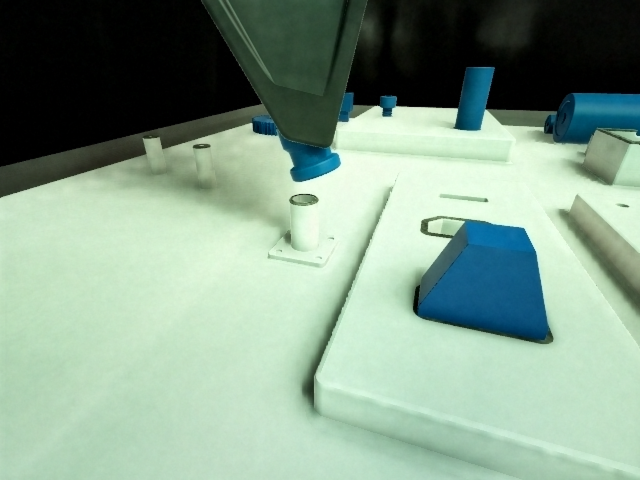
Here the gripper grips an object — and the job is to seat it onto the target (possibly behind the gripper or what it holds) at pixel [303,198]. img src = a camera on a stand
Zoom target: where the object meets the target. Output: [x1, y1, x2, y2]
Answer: [260, 120, 360, 220]
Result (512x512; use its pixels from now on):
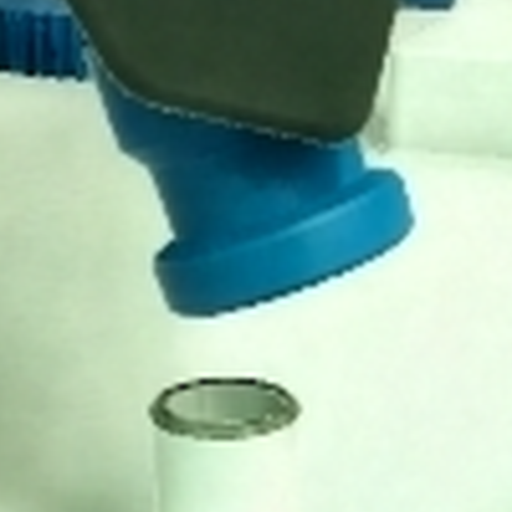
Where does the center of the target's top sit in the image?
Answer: (224, 401)
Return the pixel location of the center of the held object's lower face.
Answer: (293, 272)
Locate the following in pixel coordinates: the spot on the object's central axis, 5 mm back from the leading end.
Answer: (263, 183)
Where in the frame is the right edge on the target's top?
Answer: (301, 401)
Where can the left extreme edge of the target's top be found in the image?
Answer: (147, 402)
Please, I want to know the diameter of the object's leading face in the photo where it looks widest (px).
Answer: 263
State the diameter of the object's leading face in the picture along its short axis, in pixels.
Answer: 46
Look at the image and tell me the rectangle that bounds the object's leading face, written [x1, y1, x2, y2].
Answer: [170, 224, 419, 322]
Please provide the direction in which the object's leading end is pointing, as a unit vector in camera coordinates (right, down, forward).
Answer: [0.32, 0.88, 0.36]
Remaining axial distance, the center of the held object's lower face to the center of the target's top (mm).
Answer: 6.6 mm
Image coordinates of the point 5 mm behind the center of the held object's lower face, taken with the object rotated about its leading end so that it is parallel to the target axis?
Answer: (293, 180)
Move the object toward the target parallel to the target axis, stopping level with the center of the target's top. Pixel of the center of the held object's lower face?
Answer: (294, 387)
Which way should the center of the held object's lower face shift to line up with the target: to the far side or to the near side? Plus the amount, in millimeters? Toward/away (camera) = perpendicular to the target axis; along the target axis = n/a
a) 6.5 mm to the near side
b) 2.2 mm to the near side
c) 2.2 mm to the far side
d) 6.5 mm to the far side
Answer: b
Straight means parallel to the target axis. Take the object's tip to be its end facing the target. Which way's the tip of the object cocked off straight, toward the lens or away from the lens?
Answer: Toward
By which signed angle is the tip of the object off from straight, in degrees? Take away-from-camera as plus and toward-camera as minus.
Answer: -7°
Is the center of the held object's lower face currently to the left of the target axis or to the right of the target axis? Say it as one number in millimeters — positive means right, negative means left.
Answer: 3.9
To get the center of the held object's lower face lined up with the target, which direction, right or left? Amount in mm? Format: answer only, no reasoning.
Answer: 3.9 mm left
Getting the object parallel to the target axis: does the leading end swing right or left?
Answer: left
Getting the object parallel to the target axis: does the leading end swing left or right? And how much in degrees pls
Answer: 19° left
